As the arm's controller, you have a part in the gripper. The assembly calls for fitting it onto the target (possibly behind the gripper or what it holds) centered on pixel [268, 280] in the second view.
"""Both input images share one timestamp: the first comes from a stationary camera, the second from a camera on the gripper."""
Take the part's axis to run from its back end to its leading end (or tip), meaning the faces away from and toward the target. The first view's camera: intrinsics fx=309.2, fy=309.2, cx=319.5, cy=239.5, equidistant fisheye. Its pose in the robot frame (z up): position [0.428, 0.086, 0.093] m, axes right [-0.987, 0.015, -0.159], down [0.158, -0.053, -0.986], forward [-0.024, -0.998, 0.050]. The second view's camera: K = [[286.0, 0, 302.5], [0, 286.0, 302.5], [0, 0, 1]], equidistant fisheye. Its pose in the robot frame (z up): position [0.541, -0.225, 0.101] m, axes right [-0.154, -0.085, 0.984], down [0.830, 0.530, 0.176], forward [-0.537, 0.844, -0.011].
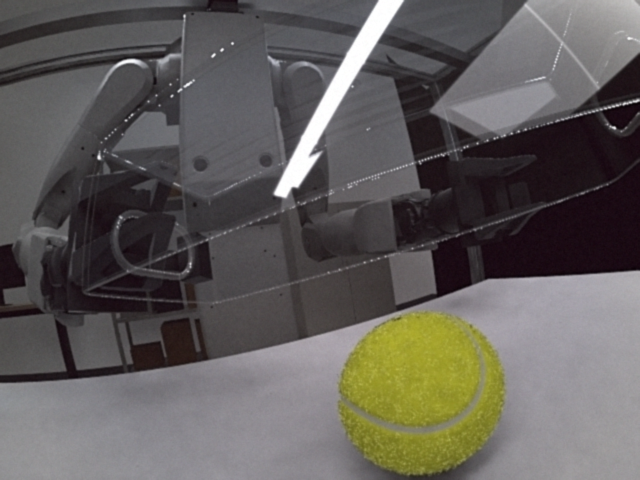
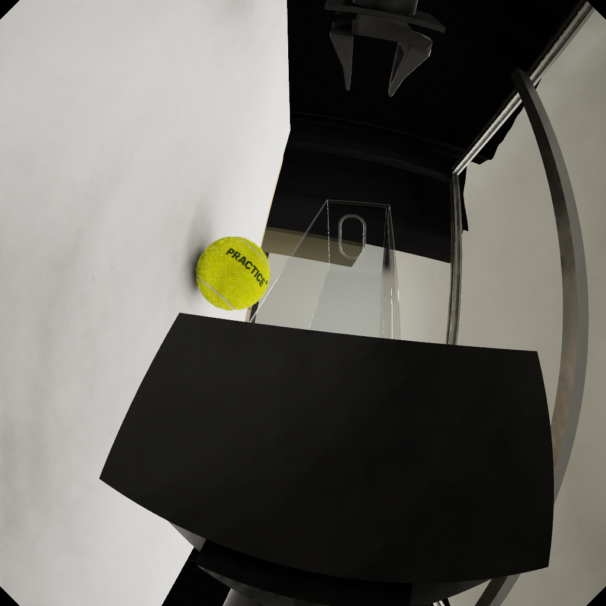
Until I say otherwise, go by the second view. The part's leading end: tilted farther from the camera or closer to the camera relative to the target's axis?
Farther

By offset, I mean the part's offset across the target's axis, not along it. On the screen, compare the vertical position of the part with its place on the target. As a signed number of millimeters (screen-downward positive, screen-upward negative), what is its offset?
+2.5 mm

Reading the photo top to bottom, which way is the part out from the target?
Toward the bottom

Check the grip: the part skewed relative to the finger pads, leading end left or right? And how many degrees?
89 degrees left

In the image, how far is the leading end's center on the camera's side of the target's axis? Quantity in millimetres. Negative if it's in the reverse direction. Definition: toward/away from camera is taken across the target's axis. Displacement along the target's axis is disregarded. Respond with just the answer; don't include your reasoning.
-2.2

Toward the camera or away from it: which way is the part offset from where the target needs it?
Away
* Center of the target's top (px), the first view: [412, 316]
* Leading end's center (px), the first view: [400, 228]
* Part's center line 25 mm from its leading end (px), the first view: [381, 167]
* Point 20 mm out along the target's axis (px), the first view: [405, 264]
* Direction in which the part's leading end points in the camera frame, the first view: [0.20, 0.94, -0.28]
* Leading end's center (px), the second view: [304, 289]
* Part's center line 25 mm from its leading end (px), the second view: [333, 291]
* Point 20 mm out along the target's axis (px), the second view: [290, 284]
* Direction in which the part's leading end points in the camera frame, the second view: [-0.97, -0.09, 0.23]
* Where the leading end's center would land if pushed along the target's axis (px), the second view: [268, 282]
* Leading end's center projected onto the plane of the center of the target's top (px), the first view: [413, 319]

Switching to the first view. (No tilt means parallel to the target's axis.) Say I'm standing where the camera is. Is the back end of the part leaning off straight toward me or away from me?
Away

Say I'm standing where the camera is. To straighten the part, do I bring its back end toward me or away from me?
Toward
